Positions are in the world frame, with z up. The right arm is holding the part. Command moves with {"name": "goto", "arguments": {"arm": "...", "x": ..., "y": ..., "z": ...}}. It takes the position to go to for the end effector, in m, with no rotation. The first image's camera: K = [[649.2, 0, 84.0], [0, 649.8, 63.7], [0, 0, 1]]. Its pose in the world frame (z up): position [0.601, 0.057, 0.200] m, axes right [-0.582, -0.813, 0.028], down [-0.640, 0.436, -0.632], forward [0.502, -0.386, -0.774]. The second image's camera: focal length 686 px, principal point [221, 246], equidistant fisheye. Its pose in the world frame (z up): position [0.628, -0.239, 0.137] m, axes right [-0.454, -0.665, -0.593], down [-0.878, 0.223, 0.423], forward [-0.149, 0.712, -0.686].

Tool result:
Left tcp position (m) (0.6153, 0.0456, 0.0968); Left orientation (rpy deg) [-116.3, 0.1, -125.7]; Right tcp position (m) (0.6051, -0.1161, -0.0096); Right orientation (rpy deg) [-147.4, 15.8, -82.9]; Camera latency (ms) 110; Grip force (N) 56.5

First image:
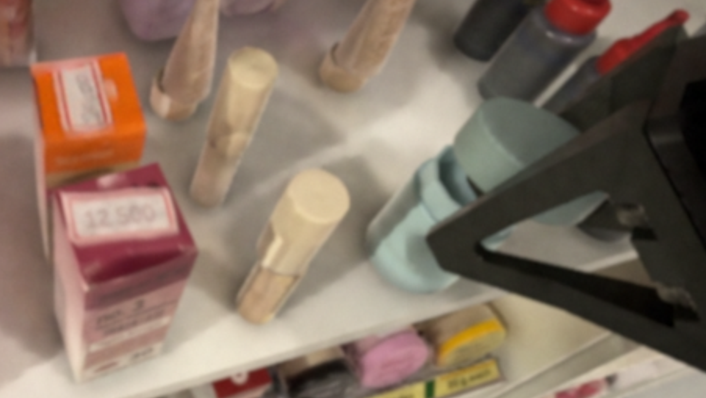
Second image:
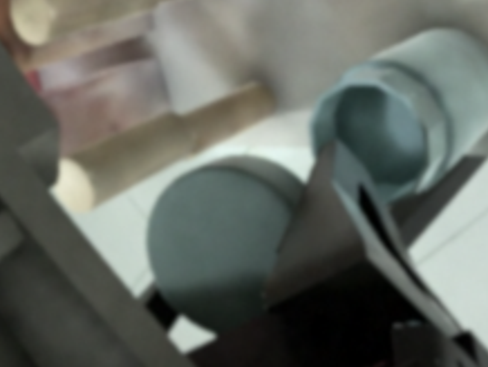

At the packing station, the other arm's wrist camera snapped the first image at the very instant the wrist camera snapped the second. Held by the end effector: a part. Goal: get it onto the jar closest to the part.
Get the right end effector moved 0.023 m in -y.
{"name": "goto", "arguments": {"arm": "right", "x": 0.6051, "y": -0.1391, "z": -0.0096}}
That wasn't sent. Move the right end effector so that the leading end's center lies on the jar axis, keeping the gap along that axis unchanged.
{"name": "goto", "arguments": {"arm": "right", "x": 0.6112, "y": -0.1367, "z": -0.0096}}
